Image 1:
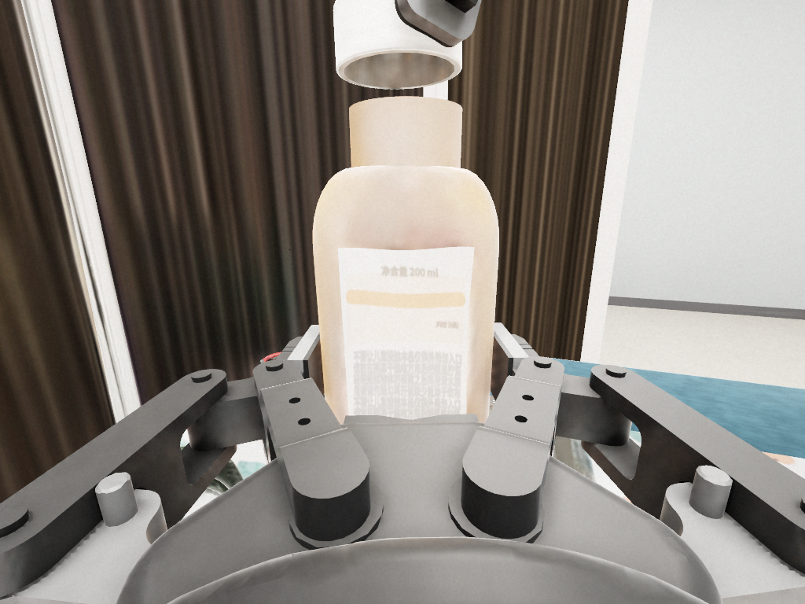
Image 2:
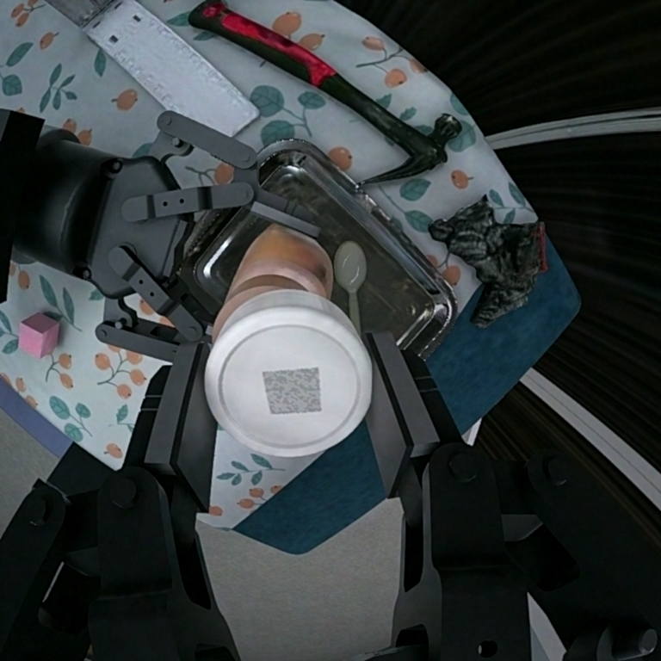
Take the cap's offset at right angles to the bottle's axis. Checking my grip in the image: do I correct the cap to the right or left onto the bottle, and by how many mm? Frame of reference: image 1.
Right, 2 mm
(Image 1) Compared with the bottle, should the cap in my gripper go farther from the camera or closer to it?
It should go closer to the camera.
